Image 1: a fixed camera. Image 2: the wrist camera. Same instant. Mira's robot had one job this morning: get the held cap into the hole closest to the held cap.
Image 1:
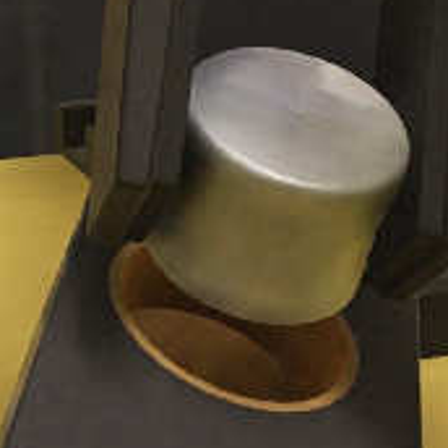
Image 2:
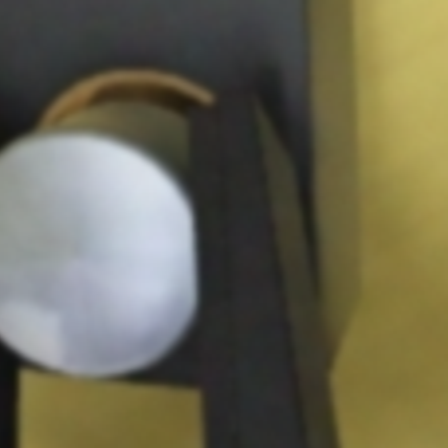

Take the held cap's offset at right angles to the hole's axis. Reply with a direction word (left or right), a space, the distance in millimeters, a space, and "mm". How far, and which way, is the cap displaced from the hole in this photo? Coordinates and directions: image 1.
left 2 mm
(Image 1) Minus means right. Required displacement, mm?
-2 mm
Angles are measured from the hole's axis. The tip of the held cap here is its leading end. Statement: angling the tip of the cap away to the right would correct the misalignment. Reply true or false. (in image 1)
false
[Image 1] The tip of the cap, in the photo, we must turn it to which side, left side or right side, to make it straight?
left
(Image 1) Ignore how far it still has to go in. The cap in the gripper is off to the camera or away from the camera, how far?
To the camera, 2 mm.
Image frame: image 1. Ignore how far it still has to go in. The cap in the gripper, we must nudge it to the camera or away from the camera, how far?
Away from the camera, 2 mm.
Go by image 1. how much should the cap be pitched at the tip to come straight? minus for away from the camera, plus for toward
+6°
